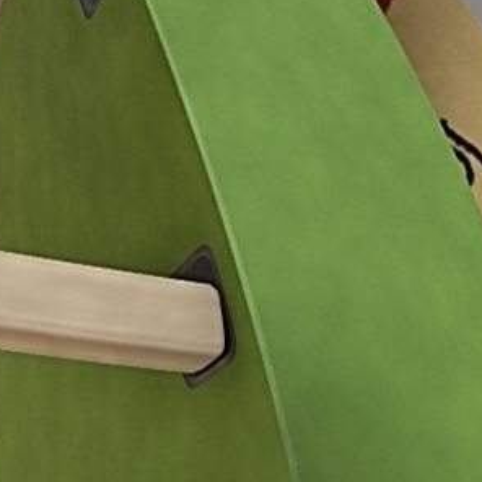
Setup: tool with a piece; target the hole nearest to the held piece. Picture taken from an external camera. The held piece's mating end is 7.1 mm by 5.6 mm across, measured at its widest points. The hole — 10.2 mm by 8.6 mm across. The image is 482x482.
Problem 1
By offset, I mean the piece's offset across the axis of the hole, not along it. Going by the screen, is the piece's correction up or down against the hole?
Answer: The correction is up on the screen.
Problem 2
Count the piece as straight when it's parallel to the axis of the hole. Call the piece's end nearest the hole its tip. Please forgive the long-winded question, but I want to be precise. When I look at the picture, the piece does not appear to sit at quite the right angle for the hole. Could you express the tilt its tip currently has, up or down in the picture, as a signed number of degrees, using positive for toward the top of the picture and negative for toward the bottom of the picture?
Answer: -10°
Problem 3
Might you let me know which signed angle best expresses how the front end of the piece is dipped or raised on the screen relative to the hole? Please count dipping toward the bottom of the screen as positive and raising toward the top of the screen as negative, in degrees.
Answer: +10°
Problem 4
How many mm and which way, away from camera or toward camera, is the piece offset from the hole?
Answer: 3.3 mm toward the camera.
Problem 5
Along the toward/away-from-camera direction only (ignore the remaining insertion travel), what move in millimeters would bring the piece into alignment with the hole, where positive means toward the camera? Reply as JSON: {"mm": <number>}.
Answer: {"mm": -3.3}
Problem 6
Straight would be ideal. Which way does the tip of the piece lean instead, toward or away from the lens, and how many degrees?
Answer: Toward the lens, 2°
